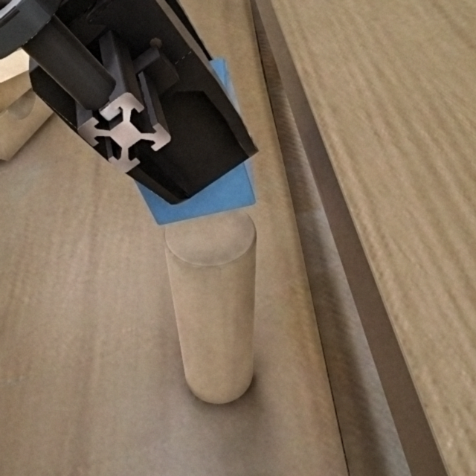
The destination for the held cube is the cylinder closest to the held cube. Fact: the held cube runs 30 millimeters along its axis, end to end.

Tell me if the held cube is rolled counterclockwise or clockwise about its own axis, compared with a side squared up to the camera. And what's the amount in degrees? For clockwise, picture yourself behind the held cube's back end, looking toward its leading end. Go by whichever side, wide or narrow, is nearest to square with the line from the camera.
clockwise, 14 deg
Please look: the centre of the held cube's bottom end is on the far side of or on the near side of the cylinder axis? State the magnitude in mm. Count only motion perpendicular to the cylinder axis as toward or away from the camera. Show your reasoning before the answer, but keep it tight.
Leading end at [206, 183], cylinder at [209, 231]
Gap along the axis ≈ 19.6 mm
Pushed straight on, it lands at [209, 230]
Its miss has a component of 1.0 px to the far side
Scale that way ≈ 2.28 px/mm
Offset = 1.0 / 2.28 = 0.4 mm
So: far side, 0.4 mm
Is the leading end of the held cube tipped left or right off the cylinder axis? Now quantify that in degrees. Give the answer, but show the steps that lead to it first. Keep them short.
Leading end at [206, 183]
10 mm back along its center line: [195, 157]
If it were straight, that would be at [204, 156]
The difference has a component of 8.7 px left
At about 3.62 px/mm, that's 8.7 / 3.62 = 2.4 mm
Its back end leans asin(2.4 / 10) = 14° that way, so its leading end points right
So: right, 14 deg
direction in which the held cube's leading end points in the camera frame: [0.25, 0.65, 0.72]
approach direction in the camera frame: [0.01, 0.68, 0.73]
